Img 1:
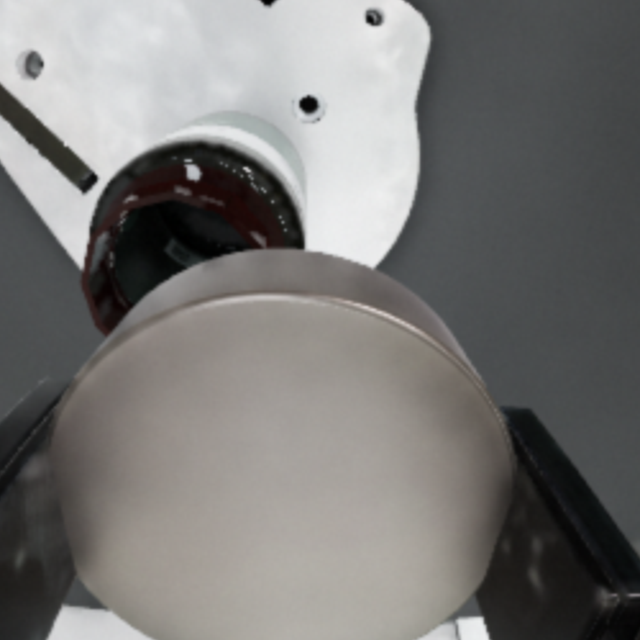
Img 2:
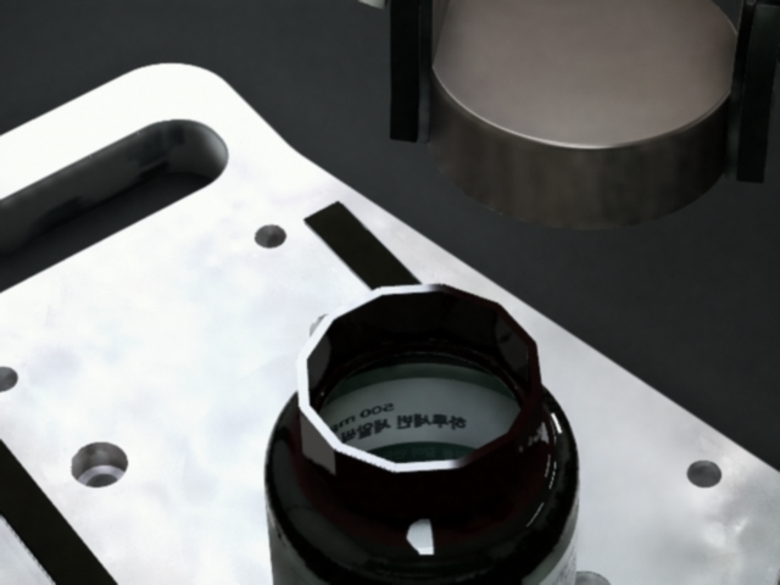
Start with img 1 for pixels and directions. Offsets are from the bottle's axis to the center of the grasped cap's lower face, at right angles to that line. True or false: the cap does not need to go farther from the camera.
False
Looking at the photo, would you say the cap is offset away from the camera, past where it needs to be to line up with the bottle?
No
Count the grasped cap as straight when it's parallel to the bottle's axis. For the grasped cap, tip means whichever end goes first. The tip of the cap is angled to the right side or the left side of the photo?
It is angled to the right side.
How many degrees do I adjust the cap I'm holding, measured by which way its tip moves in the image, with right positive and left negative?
-2°
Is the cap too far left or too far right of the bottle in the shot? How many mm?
Right, 26.1 mm
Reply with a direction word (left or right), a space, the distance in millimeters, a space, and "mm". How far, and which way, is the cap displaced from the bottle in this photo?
right 26.1 mm
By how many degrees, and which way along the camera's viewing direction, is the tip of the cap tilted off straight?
6° away from the camera
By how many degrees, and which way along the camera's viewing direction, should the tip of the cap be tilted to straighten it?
6° toward the camera
